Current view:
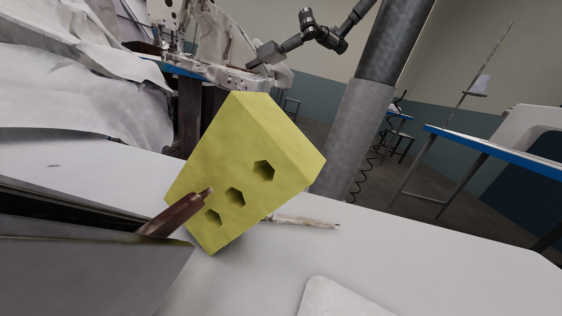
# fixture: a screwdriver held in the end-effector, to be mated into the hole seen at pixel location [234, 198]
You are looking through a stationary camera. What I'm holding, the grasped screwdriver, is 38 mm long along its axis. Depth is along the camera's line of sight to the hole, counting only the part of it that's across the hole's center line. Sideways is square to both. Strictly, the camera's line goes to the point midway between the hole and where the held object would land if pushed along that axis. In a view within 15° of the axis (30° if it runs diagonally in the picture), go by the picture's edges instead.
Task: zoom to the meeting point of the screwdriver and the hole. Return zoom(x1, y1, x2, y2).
zoom(110, 110, 280, 280)
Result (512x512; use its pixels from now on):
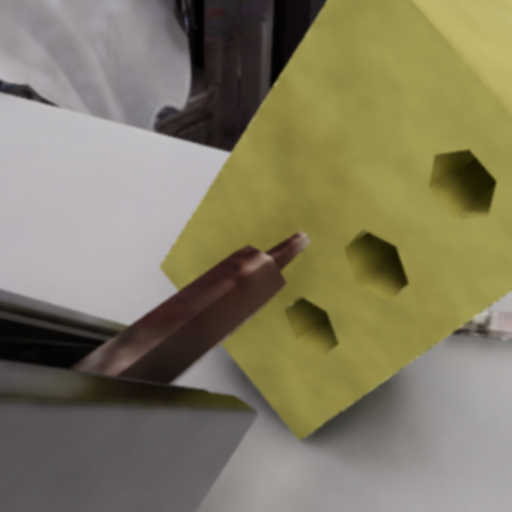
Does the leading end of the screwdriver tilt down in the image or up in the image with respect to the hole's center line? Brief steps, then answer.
Leading end at (303, 238)
20 mm back along its center line: (167, 343)
If it were straight, that would be at (161, 322)
The difference has a component of 19.6 px down in the image
At about 9.29 px/mm, that's 19.6 / 9.29 = 2.1 mm
Its back end leans asin(2.1 / 20) = 6° that way, so its leading end points up in the image
Final answer: up
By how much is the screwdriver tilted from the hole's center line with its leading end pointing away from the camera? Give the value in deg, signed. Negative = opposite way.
-7
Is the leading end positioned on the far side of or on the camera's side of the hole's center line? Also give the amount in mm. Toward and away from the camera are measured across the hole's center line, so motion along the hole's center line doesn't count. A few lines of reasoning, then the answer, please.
Leading end at (303, 238), hole at (375, 265)
Gap along the axis ≈ 4.4 mm
Pushed straight in, it lands at (326, 225)
Its miss has a component of 17.7 px away from the camera
Scale that way ≈ 4.7 px/mm
Offset = 17.7 / 4.7 = 3.8 mm
Final answer: far side, 3.8 mm
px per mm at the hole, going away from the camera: 4.8
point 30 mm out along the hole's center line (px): (172, 424)
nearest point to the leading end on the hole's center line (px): (355, 281)
